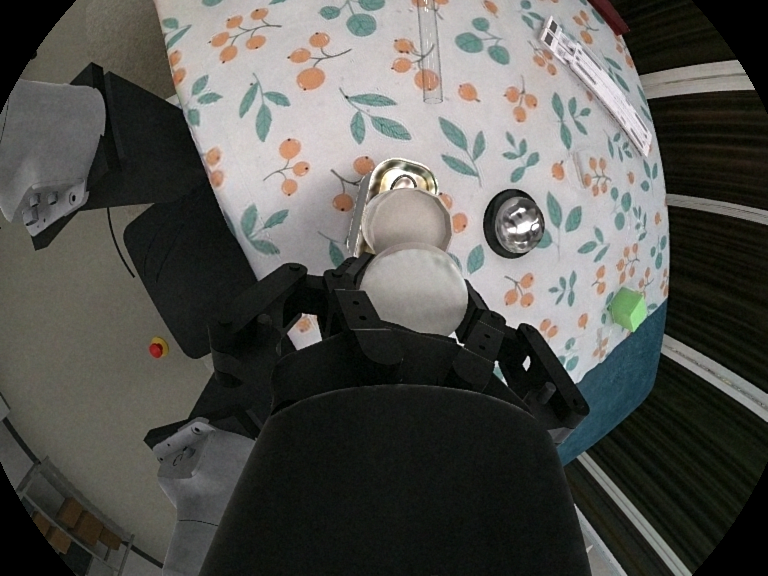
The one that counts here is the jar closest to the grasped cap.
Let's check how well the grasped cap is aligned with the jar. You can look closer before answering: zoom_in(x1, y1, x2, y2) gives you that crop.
zoom_in(260, 140, 560, 440)
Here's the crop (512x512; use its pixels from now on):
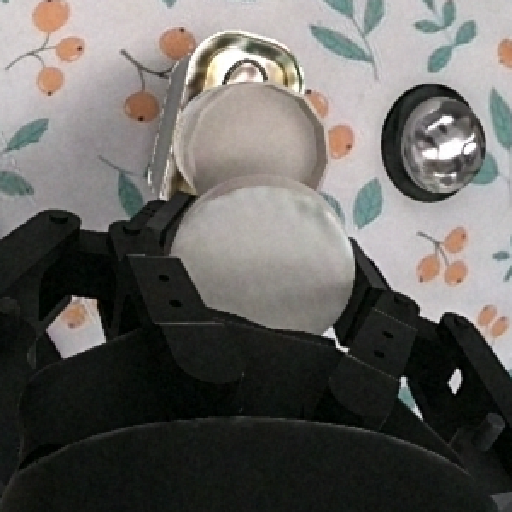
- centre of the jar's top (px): x=262, y=154
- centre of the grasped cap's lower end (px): x=260, y=260
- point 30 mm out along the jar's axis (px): x=292, y=166
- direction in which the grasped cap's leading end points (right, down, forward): [0.07, -0.38, 0.92]
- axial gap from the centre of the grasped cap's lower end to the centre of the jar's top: 14.2 mm
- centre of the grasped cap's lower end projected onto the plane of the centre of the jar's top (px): x=249, y=247
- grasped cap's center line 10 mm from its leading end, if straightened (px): x=269, y=271
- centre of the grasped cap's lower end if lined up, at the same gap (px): x=275, y=159
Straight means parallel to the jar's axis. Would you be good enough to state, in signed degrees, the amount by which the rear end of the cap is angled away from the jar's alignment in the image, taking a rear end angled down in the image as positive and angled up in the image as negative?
+5°
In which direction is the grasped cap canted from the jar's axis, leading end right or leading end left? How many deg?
right, 14°
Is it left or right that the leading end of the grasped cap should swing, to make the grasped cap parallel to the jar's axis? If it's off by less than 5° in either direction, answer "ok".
left
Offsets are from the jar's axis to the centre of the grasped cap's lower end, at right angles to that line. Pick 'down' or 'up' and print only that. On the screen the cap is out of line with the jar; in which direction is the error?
down
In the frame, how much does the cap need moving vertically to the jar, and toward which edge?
31.2 mm, toward the top edge
